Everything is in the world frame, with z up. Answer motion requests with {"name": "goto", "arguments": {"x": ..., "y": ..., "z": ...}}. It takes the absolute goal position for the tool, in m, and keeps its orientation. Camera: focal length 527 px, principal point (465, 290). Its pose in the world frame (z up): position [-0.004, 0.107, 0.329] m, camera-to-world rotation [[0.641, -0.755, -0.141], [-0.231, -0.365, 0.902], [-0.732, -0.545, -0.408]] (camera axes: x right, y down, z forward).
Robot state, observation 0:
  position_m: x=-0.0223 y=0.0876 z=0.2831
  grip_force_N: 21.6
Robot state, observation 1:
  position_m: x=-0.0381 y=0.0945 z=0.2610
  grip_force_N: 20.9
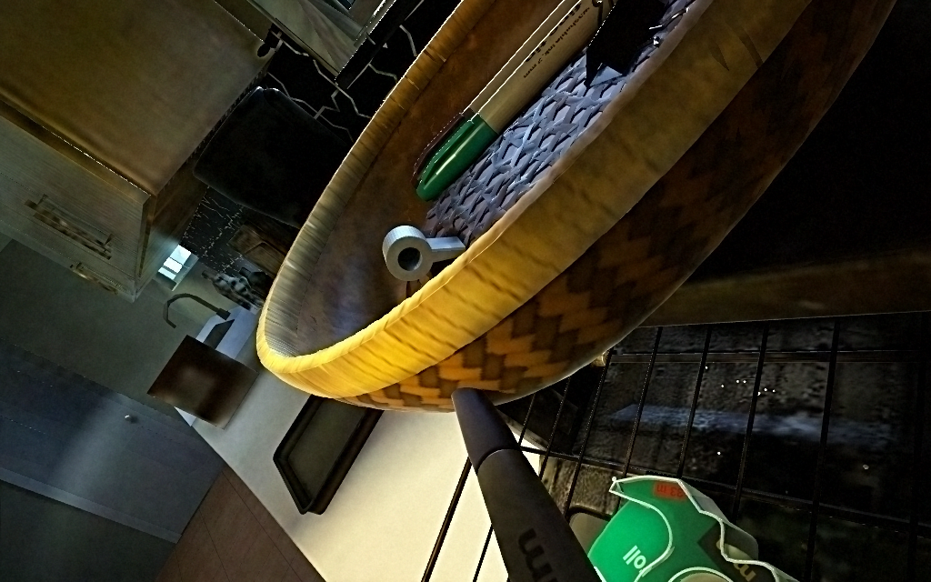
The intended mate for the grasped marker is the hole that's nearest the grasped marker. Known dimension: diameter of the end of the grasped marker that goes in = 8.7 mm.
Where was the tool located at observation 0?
x=-0.0223 y=0.0876 z=0.2831
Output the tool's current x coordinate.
-0.0381
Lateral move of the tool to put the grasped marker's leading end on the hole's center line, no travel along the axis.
{"name": "goto", "arguments": {"x": -0.0396, "y": 0.0945, "z": 0.2573}}
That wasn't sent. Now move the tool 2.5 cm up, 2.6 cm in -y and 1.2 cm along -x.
{"name": "goto", "arguments": {"x": -0.0501, "y": 0.0685, "z": 0.2860}}
